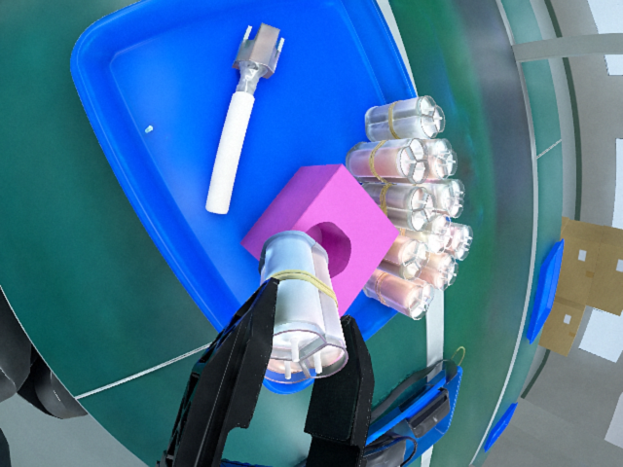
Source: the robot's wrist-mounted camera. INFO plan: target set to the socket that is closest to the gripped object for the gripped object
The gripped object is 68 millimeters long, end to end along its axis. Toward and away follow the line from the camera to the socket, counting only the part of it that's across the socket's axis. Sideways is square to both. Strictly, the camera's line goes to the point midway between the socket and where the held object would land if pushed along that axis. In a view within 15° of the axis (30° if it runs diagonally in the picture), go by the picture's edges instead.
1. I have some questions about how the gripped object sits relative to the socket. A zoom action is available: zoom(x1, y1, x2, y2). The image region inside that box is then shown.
zoom(150, 127, 490, 467)
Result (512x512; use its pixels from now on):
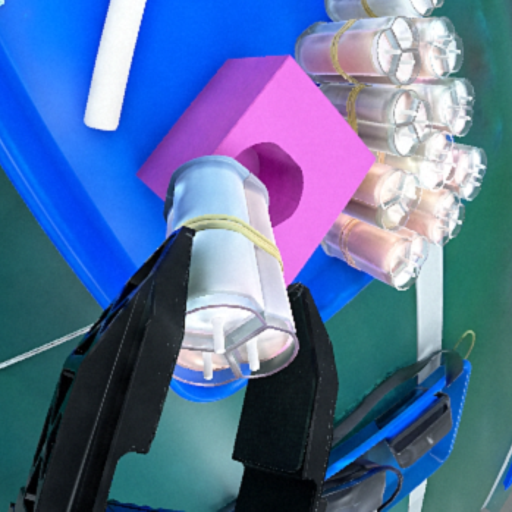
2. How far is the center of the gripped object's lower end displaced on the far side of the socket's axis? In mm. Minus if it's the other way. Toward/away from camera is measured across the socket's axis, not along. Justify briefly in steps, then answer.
Leading end at x=214, y=202, socket at x=264, y=190
Gap along the axis ≈ 9.4 mm
Pushed straight in, it lands at x=204, y=195
Its miss has a component of 49.3 px to the near side
Scale that way ≈ 2.2 px/mm
Offset = 49.3 / 2.2 = 22.4 mm
Answer: -22.4
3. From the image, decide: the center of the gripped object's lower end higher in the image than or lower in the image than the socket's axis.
lower
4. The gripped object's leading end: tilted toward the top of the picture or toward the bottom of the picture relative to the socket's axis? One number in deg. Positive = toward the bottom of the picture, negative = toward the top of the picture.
-26
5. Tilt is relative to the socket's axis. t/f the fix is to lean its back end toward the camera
false
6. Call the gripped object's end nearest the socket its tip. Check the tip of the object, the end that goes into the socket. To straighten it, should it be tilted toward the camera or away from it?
Toward the camera
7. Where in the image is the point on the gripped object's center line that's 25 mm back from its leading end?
x=217, y=248
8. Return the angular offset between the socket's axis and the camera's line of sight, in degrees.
34
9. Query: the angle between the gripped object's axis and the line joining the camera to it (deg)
34
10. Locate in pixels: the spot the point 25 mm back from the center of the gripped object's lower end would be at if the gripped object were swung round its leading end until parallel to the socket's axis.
x=247, y=224
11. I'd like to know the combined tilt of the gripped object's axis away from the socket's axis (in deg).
27
